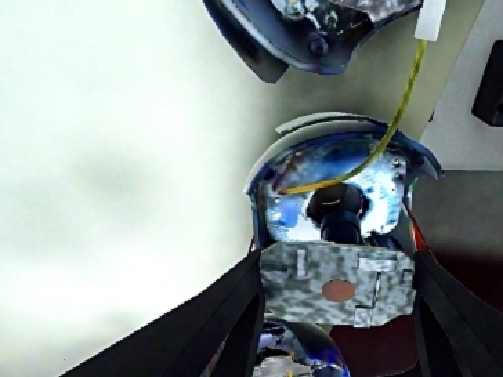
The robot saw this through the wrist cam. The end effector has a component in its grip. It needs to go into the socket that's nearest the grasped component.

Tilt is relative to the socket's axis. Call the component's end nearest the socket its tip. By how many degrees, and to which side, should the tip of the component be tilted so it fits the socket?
13° to the left
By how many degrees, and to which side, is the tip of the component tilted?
13° to the right
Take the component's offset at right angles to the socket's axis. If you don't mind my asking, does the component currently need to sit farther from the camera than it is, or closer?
closer
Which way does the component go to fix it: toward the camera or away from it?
Toward the camera, 1.8 mm.
